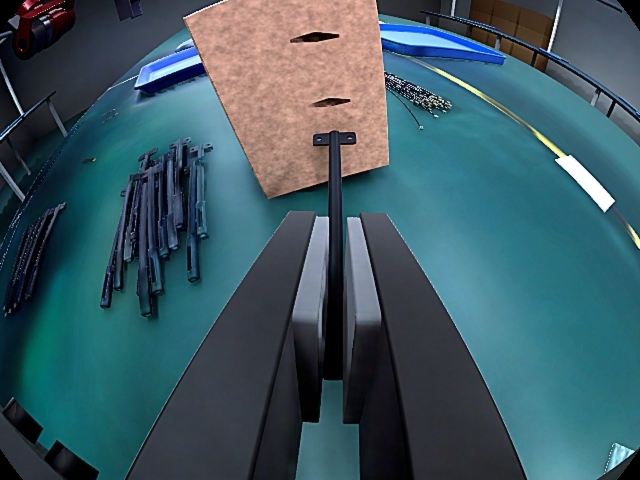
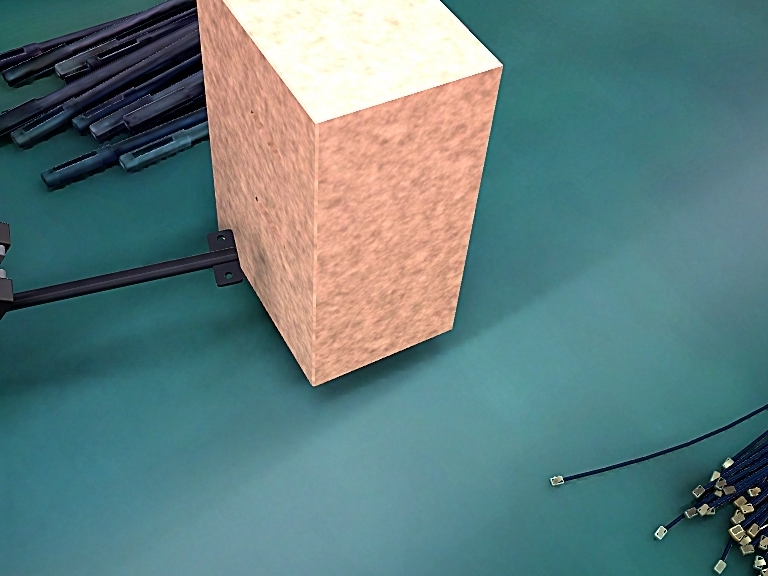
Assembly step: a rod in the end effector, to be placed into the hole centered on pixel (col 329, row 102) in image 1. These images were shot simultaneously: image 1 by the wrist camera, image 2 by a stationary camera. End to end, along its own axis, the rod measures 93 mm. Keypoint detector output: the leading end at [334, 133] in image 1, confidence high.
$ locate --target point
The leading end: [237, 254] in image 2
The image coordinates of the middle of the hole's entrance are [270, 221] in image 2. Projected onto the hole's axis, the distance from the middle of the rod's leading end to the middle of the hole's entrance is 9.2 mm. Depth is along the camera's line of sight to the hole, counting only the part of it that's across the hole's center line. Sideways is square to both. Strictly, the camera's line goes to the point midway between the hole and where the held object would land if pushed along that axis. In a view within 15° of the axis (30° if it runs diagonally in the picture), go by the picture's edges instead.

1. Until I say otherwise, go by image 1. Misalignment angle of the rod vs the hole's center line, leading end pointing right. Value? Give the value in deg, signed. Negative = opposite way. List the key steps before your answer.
Leading end at [334, 133]
50 mm back along its center line: [335, 233]
If it were straight, that would be at [375, 217]
The difference has a component of 43.8 px left
At about 3.28 px/mm, that's 43.8 / 3.28 = 13.4 mm
Its back end leans asin(13.4 / 50) = 16° that way, so its leading end points right
=> +16
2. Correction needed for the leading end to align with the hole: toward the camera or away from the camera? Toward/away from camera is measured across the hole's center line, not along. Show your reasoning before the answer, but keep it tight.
Image 1: leading end at [334, 133], hole at [329, 102]
Image 2: leading end at [237, 254], hole at [270, 221]
Let g be the gap along the axis, d the offset away from image 1's camera, and s the offset to the right in image 1
s ≈ -4.7 mm
In image 1 it looks 12.6 mm out along the axis: 0.44 g + 0.9 d + 0.04 s = 12.6
In image 2 it looks 11.4 mm out along the axis: 0.96 g + 0.15 d - 0.23 s = 11.4
Solving: g = 9.2 mm, d = 9.7 mm
=> toward
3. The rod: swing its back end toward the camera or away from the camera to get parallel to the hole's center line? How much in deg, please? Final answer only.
1 deg toward
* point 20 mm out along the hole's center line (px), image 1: [341, 122]
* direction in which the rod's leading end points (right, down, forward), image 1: [0.03, -0.87, 0.49]
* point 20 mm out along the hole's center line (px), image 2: [200, 245]
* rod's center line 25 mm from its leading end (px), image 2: [147, 273]
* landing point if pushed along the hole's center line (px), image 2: [268, 243]
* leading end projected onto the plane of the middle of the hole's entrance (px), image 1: [329, 123]
